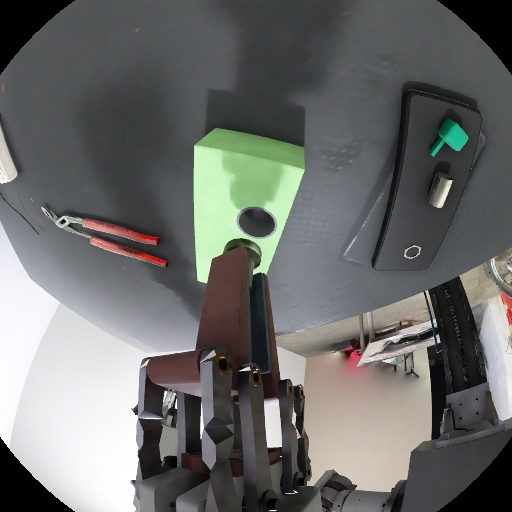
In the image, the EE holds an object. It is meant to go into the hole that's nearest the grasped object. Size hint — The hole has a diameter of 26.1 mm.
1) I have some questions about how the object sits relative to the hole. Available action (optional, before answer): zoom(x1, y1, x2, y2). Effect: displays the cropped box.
zoom(190, 190, 290, 290)
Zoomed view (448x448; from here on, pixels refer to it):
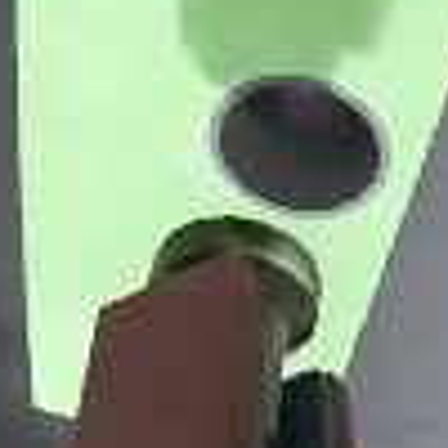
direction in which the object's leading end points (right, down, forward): [0.08, -0.74, 0.67]
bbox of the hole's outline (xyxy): [217, 82, 381, 211]
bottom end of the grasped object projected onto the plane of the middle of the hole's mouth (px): (273, 151)
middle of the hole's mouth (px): (298, 150)
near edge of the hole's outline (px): (317, 86)
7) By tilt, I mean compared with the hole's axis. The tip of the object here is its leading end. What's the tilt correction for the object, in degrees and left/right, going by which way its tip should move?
5° right
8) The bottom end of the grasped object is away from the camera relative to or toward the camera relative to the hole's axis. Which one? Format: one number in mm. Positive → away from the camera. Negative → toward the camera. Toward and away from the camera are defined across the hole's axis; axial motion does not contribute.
2
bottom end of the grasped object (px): (236, 277)
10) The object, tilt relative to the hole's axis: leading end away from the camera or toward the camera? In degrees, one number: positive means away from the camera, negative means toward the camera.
2
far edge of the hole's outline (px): (281, 207)
